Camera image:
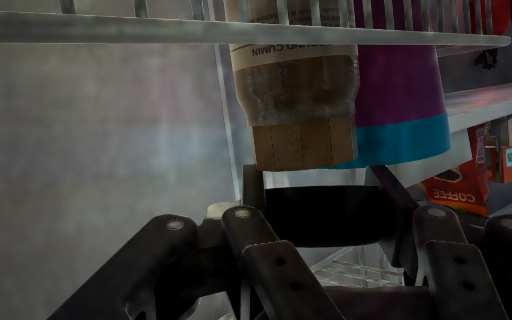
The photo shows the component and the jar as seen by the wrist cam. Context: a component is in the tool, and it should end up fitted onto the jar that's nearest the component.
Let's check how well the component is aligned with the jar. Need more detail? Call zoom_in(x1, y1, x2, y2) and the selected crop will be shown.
zoom_in(230, 80, 460, 310)
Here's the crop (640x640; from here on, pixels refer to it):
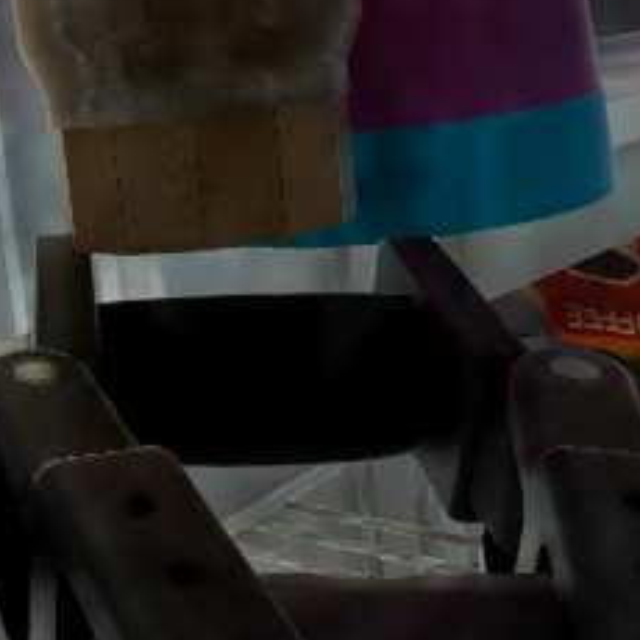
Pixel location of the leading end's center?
(242, 302)
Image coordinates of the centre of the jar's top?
(211, 229)
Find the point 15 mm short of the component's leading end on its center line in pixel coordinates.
(247, 416)
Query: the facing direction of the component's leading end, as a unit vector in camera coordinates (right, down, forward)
[-0.03, -0.99, 0.11]
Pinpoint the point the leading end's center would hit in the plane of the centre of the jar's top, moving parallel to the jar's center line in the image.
(234, 227)
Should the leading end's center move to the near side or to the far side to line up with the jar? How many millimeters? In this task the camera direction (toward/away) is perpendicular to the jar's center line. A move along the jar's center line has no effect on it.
Unclear from this view: probably between 5.0 mm to the near side and 6.0 mm to the far side. A closer look or another angle would help.
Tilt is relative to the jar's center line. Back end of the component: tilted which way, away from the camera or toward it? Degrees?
Toward the camera, 15°
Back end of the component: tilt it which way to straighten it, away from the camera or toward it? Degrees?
Away from the camera, 15°
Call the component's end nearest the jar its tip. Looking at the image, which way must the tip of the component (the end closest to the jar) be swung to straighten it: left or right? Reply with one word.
left
